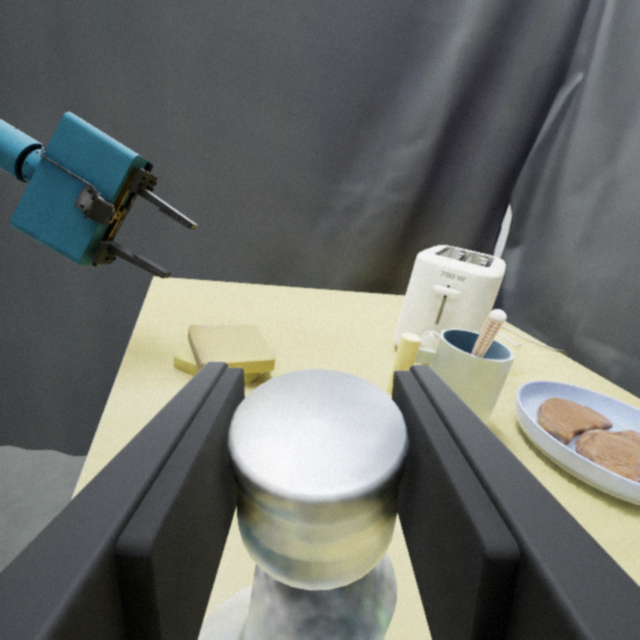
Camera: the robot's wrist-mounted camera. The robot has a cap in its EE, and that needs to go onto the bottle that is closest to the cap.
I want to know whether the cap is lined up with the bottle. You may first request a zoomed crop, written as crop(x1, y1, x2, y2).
crop(140, 270, 510, 640)
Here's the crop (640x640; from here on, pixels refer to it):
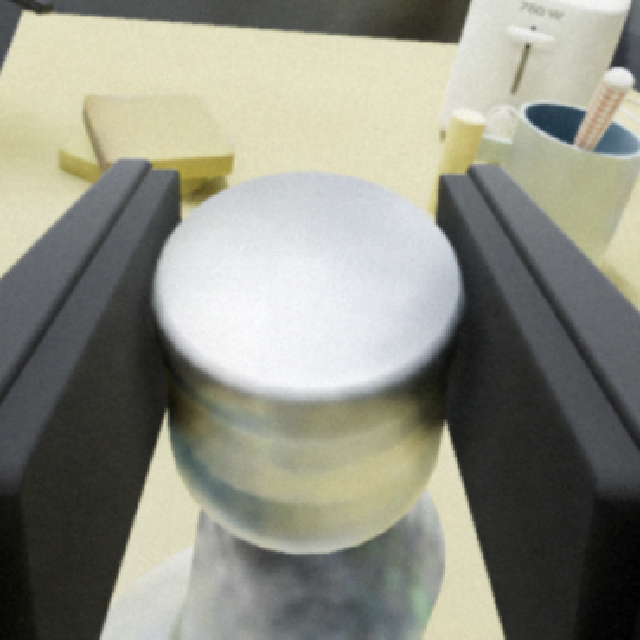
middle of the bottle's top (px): [323, 518]
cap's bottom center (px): [305, 412]
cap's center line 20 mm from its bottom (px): [308, 276]
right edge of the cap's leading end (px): [440, 444]
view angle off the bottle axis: 35.8°
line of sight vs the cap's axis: 35.2°
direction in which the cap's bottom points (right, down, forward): [-0.02, 0.88, 0.47]
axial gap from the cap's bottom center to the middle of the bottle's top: 11 mm
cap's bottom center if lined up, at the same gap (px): [341, 448]
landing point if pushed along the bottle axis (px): [290, 482]
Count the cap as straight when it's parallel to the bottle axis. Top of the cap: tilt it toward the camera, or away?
Away
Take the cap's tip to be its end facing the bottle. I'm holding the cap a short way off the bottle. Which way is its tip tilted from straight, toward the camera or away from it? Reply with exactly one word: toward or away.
away
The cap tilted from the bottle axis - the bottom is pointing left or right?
right
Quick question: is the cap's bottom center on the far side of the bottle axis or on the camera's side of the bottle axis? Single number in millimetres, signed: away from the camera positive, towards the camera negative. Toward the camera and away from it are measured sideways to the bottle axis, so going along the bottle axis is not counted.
3
